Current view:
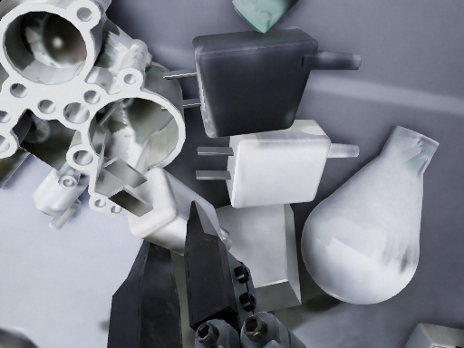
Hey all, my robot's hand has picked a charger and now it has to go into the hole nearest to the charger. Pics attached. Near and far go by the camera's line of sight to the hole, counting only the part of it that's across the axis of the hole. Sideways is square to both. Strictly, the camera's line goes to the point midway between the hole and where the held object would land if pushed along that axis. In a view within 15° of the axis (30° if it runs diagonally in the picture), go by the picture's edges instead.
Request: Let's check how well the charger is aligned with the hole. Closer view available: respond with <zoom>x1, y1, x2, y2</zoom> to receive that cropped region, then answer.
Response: <zoom>180, 200, 280, 300</zoom>
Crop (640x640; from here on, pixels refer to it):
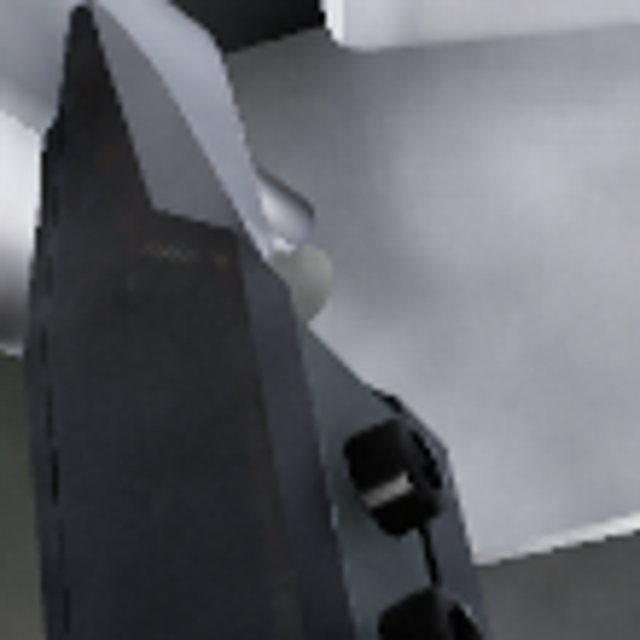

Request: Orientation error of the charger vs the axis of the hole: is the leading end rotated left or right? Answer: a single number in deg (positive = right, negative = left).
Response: +13

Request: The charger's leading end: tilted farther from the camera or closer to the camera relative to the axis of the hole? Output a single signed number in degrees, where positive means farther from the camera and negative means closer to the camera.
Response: +21

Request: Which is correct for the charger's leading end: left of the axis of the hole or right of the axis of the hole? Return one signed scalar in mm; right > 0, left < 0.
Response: +4.1

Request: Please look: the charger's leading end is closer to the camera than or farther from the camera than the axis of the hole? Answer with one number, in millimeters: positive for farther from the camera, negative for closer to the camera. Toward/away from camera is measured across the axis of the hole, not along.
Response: +2.7

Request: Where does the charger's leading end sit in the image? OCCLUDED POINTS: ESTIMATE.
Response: [290, 225]

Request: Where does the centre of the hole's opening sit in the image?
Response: [269, 296]

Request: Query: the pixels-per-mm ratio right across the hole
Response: 13.6

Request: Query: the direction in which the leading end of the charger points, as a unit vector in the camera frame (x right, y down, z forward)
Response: [0.43, 0.42, 0.80]

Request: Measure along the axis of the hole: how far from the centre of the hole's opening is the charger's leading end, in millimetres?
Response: 2.3 mm

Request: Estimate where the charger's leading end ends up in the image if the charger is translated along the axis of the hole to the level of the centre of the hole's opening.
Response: [303, 246]

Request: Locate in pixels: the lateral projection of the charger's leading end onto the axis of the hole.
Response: [255, 275]

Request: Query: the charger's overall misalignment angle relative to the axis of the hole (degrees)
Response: 24°
